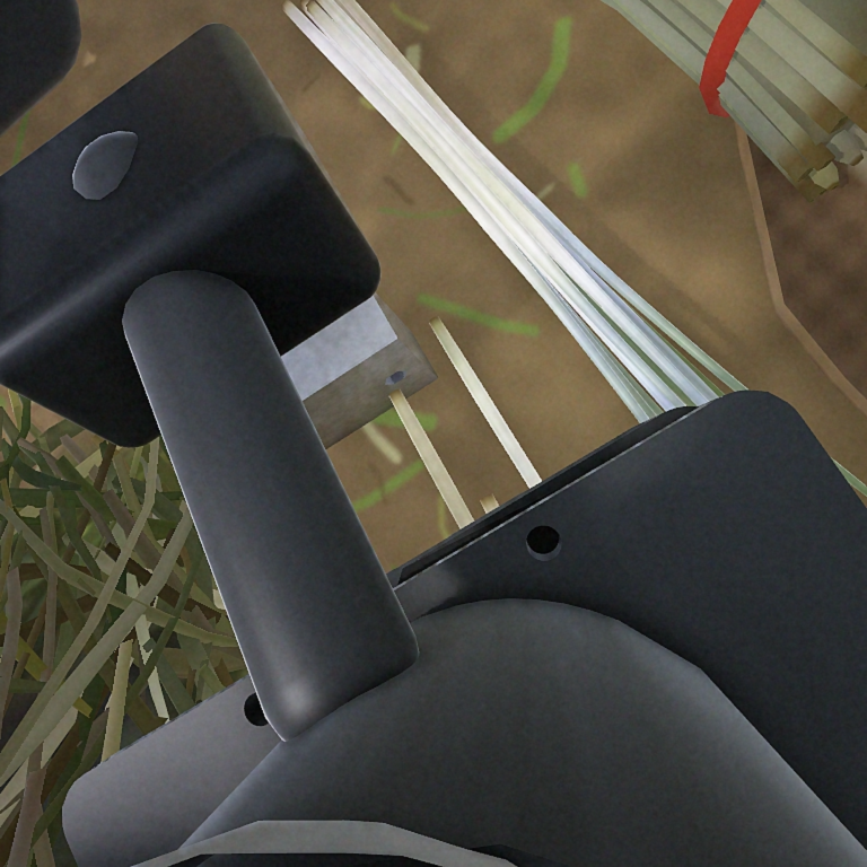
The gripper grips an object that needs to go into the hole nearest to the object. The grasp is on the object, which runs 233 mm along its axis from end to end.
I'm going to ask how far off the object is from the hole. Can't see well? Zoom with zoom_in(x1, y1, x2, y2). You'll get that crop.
zoom_in(340, 310, 470, 440)
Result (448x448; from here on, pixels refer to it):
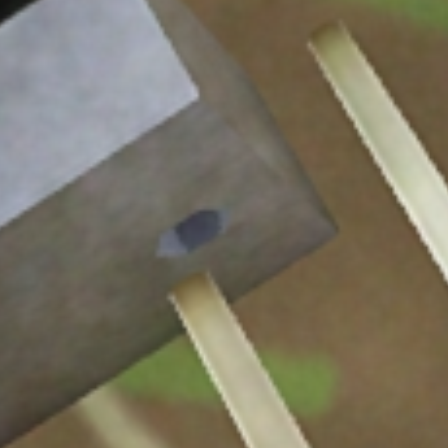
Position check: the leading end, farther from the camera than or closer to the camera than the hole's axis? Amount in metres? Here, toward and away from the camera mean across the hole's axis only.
0.004 m farther
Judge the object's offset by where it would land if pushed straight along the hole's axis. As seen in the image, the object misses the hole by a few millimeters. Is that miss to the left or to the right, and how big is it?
To the left, 3 mm
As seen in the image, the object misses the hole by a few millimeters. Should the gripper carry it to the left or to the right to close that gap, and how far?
To the right, 3 mm
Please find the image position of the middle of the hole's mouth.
(194, 232)
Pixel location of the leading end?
(188, 283)
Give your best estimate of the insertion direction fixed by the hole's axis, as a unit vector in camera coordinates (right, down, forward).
[-0.48, -0.84, 0.25]
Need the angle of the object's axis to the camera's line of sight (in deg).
71
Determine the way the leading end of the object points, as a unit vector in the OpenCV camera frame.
[-0.49, -0.84, 0.24]
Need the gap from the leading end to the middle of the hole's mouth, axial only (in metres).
0.002
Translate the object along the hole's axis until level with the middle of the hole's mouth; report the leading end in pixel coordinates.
(176, 262)
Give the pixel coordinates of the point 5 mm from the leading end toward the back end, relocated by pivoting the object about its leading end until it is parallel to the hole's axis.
(213, 329)
